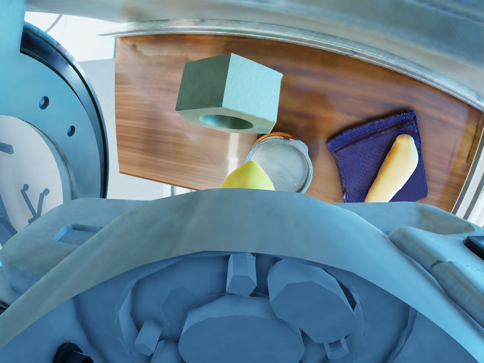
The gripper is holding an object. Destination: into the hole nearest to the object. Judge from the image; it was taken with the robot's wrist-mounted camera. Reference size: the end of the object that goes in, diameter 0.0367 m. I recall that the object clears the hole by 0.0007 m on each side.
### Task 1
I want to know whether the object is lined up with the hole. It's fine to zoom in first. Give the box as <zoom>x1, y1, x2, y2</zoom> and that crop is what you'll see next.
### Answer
<zoom>170, 70, 360, 260</zoom>
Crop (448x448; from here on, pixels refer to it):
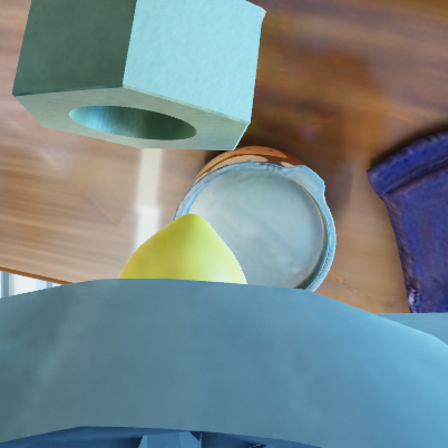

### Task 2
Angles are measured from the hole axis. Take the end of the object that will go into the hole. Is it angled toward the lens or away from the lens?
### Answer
Away from the lens

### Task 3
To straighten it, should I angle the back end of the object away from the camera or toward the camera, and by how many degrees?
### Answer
Away from the camera, 4 degrees
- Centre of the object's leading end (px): (193, 213)
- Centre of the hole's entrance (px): (132, 124)
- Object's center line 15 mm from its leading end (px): (186, 265)
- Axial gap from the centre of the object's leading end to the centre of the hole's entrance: 23.9 mm
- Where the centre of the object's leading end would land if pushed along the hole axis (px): (204, 133)
